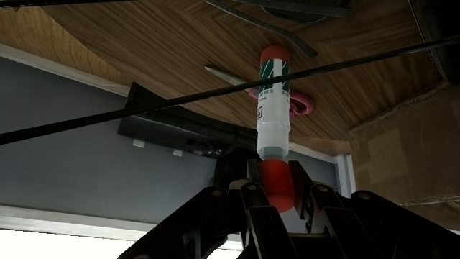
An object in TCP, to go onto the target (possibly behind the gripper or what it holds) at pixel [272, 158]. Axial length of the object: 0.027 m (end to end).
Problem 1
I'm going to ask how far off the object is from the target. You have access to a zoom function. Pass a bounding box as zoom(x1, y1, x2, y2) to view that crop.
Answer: zoom(230, 120, 330, 220)
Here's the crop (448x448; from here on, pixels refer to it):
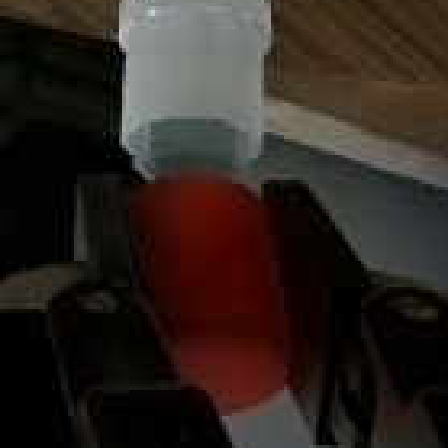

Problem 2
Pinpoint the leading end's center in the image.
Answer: (184,226)

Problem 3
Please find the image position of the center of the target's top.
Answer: (190,170)

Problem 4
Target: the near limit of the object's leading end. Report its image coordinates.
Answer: (182,173)

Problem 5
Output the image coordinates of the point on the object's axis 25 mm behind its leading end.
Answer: (205,368)

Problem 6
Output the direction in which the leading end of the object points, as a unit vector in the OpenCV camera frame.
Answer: [0.01, -0.68, 0.73]

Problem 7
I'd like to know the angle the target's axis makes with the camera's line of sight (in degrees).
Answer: 69 deg

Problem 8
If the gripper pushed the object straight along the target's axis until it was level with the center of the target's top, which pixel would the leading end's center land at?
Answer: (186,165)

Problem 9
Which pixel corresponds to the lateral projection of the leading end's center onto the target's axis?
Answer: (188,231)

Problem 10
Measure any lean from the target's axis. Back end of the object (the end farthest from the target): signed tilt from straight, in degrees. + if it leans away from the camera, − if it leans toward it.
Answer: -19°

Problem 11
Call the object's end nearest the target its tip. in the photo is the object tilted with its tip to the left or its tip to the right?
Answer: left

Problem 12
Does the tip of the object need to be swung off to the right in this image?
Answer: Yes.

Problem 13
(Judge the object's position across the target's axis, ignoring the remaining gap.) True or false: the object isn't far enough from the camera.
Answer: True

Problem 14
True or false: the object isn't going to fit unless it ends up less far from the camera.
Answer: False
